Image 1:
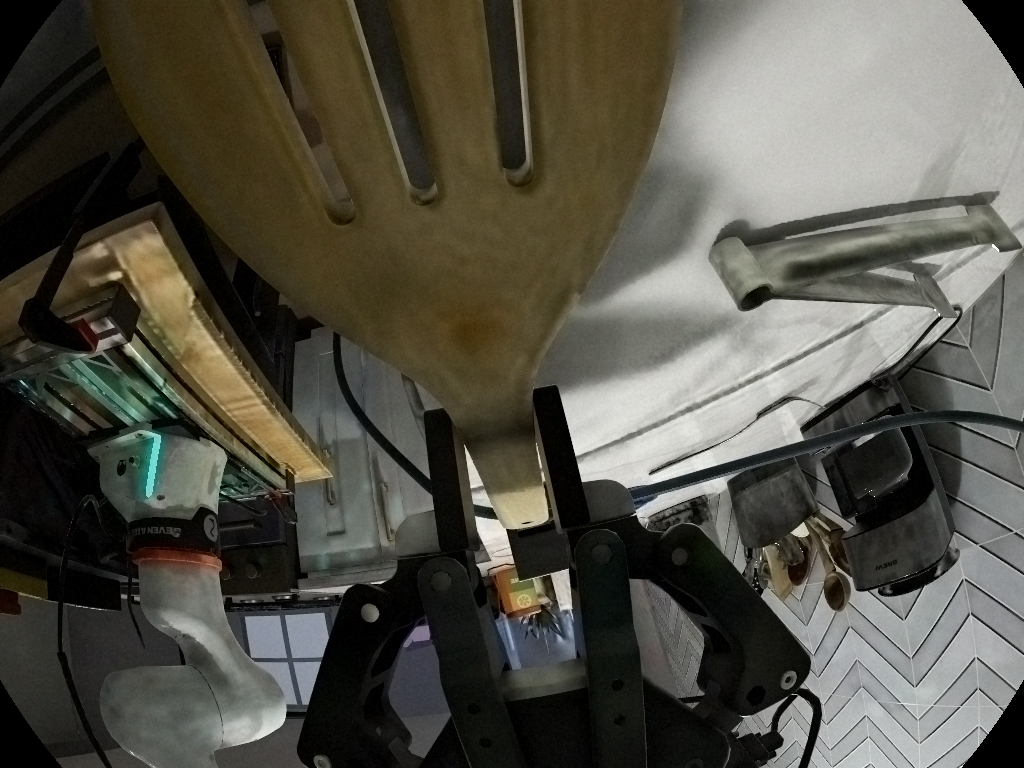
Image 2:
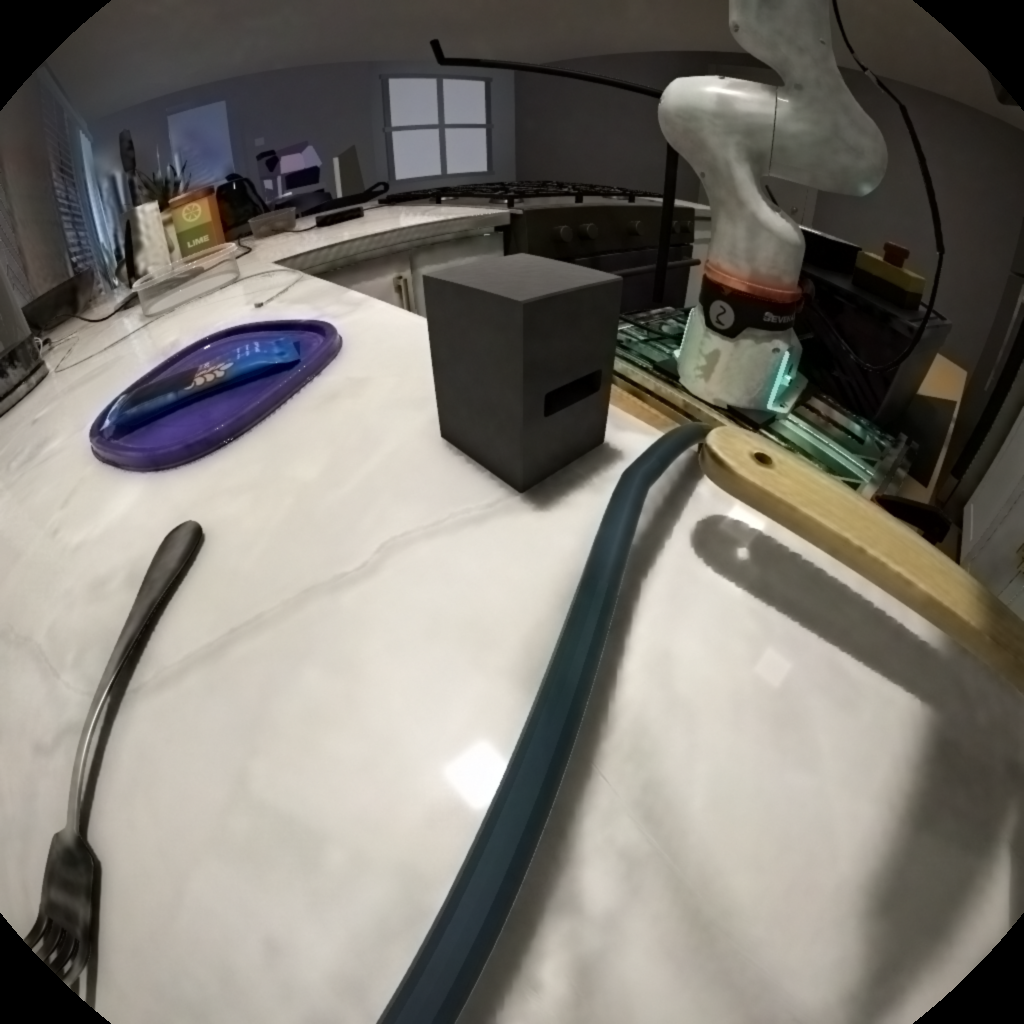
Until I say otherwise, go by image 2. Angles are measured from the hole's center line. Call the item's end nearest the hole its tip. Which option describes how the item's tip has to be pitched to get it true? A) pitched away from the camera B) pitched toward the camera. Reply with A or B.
A
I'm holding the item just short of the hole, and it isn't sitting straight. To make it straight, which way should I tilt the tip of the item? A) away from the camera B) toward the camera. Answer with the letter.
A
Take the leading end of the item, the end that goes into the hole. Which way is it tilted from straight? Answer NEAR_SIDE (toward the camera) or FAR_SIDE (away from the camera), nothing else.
NEAR_SIDE
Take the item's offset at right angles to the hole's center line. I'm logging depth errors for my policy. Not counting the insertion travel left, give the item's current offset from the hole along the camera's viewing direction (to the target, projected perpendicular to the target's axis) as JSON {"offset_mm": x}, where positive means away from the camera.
{"offset_mm": 7}
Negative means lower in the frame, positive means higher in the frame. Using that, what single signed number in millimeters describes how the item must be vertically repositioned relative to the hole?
-6 mm
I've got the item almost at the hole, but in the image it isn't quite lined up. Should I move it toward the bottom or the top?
bottom
